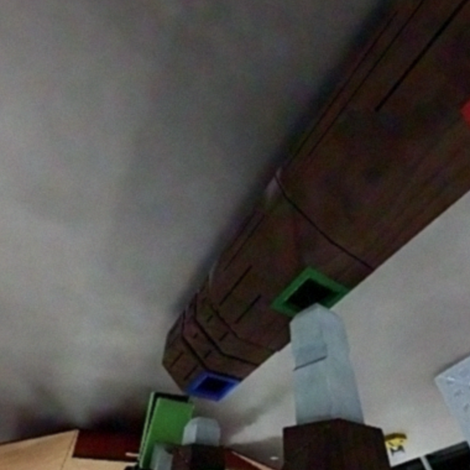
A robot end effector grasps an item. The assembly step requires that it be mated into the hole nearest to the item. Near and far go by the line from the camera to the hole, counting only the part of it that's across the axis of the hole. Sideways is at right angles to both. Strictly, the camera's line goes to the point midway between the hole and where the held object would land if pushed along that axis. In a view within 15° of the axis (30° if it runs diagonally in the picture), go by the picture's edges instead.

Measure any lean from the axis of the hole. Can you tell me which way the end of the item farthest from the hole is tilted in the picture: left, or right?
Left
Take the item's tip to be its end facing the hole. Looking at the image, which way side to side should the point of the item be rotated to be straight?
Left
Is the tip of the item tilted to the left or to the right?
The tip is tilted to the right.
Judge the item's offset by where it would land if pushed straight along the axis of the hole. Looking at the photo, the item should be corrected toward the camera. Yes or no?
No
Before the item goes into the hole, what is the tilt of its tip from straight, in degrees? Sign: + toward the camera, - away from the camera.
+8°
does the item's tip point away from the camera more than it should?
no
